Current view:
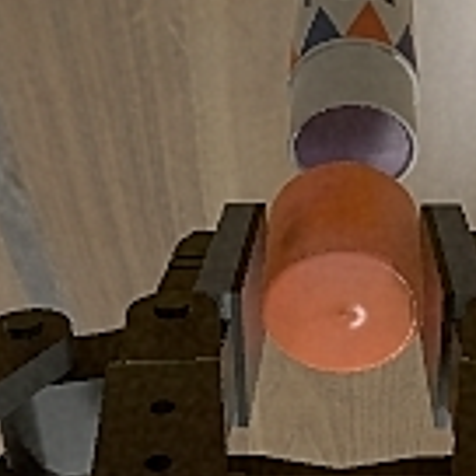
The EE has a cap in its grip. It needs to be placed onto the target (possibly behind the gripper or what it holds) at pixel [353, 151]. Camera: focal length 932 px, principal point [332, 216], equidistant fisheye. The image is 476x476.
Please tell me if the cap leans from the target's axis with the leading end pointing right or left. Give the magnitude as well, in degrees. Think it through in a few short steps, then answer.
Leading end at [343, 226]
20 mm back along its center line: [342, 296]
If it were straight, that would be at [342, 316]
The difference has a component of 0.0 px right
At about 6.09 px/mm, that's 0.0 / 6.09 = 0.0 mm
Its back end leans asin(0.0 / 20) = 0° that way
=> 0°
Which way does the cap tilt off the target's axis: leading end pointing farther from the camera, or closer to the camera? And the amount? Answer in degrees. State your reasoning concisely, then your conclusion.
If it were straight, the cap would be seen about 48° from end-on
It's seen about 34° from end-on
Its back end leans 48 - 34 = 14° closer to the camera, so its leading end points farther from the camera
=> farther, 14°
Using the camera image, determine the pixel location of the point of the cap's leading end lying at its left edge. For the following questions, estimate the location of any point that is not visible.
[268, 225]
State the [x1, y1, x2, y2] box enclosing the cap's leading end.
[268, 161, 418, 286]
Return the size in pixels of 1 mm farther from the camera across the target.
3.8
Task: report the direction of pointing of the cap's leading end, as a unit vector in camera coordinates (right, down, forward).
[0.02, -0.55, 0.83]
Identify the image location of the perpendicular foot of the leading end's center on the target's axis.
[352, 215]
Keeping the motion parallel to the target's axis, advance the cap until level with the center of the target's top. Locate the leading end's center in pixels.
[344, 163]
